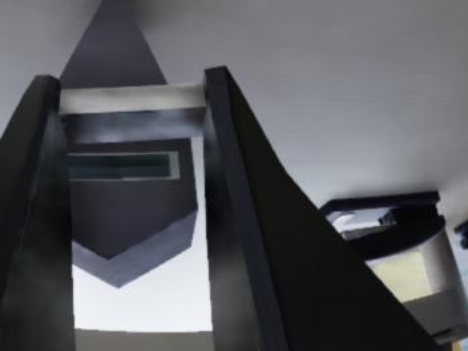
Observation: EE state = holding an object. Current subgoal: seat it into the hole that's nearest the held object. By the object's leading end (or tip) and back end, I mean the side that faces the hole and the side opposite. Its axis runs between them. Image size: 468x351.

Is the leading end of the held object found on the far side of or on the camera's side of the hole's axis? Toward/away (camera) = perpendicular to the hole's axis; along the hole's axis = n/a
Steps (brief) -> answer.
Leading end at (137, 129), hole at (108, 166)
Gap along the axis ≈ 21.4 mm
Pushed straight in, it lands at (140, 174)
Its miss has a component of 10.9 px towards the camera
Scale that way ≈ 3.41 px/mm
Offset = 10.9 / 3.41 = 3.2 mm
=> Camera's side

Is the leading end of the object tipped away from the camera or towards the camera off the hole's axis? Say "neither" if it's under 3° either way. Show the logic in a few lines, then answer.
Leading end at (137, 129)
10 mm back along its center line: (136, 102)
If it were straight, that would be at (136, 101)
The difference has a component of 0.3 px towards the camera
At about 4.03 px/mm, that's 0.3 / 4.03 = 0.1 mm
Its back end leans asin(0.1 / 10) = 1° that way, so its leading end points away from the camera
=> neither

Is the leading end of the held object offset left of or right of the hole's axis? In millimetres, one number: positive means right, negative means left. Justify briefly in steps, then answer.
Leading end at (137, 129), hole at (108, 166)
Gap along the axis ≈ 21.4 mm
Pushed straight in, it lands at (140, 174)
Its miss has a component of 30.9 px right
Scale that way ≈ 3.96 px/mm
Offset = 30.9 / 3.96 = 7.8 mm
=> 7.8

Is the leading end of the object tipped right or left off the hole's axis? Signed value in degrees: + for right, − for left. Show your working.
Leading end at (137, 129)
10 mm back along its center line: (136, 102)
If it were straight, that would be at (136, 101)
The difference has a component of 0.1 px left
At about 5.06 px/mm, that's 0.1 / 5.06 = 0.0 mm
Its back end leans asin(0.0 / 10) = 0° that way
=> 0

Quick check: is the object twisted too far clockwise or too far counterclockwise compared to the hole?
counterclockwise

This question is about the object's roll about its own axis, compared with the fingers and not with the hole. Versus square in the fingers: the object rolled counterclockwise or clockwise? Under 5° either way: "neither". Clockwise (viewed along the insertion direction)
neither
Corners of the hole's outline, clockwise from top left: (49, 154), (169, 153), (171, 177), (47, 178)
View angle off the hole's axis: 29°
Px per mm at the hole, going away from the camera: 3.4
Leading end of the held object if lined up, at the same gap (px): (100, 120)
